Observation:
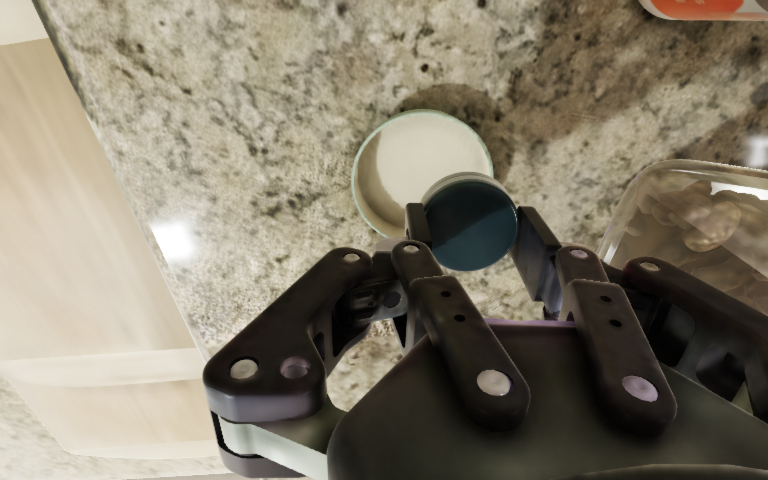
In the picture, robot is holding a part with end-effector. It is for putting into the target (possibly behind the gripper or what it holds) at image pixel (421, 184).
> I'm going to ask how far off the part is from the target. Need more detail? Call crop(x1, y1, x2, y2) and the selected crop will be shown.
crop(260, 0, 660, 400)
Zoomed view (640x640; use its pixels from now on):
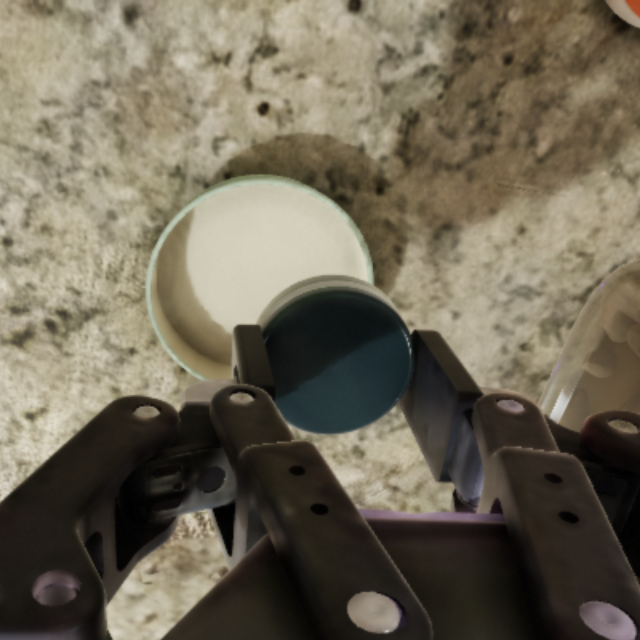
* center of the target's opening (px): (258,295)
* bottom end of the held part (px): (326,346)
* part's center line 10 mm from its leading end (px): (331,363)
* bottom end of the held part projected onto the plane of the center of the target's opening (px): (308,292)
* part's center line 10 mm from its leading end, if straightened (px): (332,363)
